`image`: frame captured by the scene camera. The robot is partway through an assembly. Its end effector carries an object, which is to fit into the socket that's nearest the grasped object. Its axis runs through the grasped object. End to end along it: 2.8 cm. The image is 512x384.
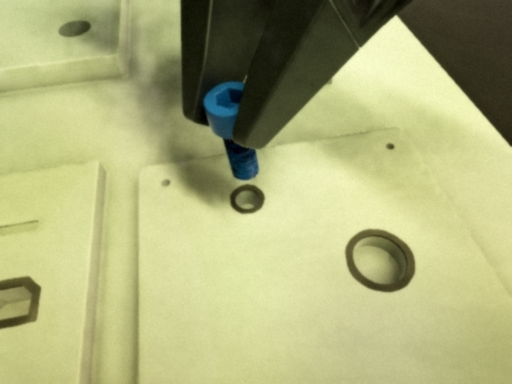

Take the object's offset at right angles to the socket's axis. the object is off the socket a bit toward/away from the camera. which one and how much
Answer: toward, 3.8 mm

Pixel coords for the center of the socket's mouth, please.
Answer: [247, 198]

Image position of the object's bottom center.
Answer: [245, 170]

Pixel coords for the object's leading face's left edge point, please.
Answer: [232, 172]

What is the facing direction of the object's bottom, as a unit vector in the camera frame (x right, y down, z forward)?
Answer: [0.12, 0.58, 0.80]

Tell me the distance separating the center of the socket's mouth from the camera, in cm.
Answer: 12.6 cm

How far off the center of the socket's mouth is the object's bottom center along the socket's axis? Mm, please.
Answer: 20.6 mm

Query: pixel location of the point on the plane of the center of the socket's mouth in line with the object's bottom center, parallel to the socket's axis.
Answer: [247, 207]

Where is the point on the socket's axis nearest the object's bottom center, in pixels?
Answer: [245, 161]
